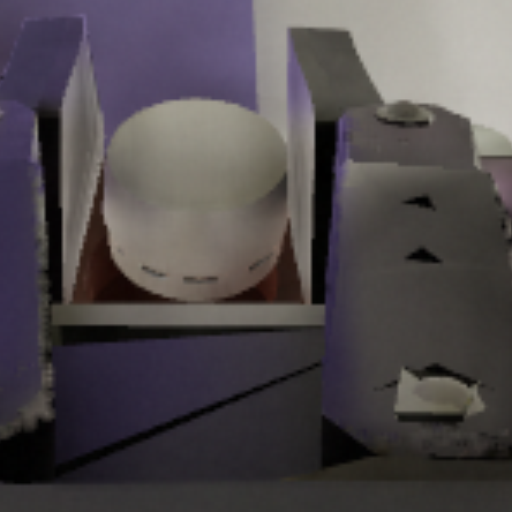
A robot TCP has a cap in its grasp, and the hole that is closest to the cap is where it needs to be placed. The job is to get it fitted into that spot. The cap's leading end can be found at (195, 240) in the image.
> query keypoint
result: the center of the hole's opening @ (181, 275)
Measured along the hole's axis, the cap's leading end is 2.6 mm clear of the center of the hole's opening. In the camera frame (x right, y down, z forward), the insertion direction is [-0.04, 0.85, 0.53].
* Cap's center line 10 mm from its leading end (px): (197, 175)
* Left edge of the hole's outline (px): (84, 274)
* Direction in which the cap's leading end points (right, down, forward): [-0.04, 0.86, 0.51]
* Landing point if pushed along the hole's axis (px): (195, 256)
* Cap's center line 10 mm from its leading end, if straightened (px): (197, 176)
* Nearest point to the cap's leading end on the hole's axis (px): (181, 259)
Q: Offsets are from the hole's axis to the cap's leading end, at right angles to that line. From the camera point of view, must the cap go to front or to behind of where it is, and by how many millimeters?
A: To front, 3.3 mm
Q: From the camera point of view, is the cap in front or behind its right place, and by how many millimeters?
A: Behind, 3.3 mm
